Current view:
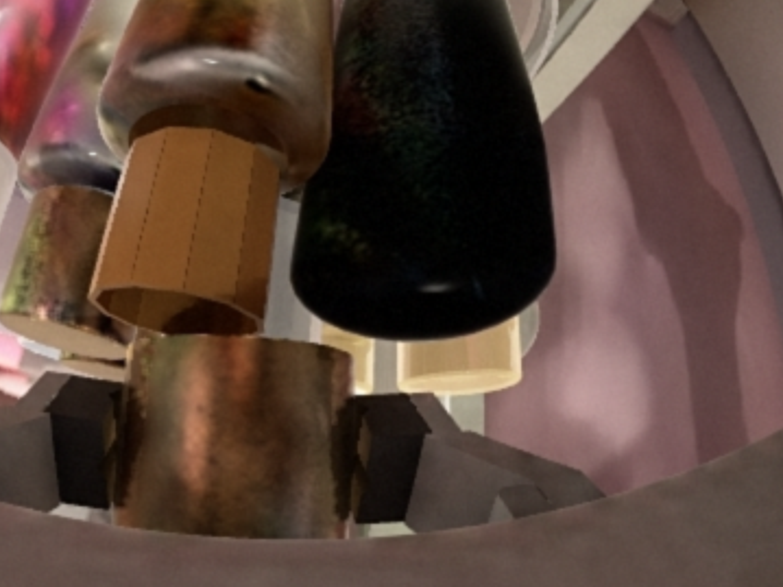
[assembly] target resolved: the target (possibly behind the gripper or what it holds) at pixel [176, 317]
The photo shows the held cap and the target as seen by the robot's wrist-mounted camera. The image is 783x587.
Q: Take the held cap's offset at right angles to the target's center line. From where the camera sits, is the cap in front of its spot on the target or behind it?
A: in front
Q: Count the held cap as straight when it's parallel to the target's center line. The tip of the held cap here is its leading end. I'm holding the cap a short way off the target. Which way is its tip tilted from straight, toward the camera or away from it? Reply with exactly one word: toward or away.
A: toward
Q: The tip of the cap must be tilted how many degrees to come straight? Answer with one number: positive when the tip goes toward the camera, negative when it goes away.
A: -2°
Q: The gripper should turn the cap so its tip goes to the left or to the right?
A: So the tip goes to the right.
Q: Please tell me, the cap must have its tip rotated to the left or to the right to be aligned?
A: To the right.
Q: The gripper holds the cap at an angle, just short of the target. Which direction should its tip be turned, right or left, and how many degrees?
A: Right, 3 degrees
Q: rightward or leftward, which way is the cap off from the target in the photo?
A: rightward
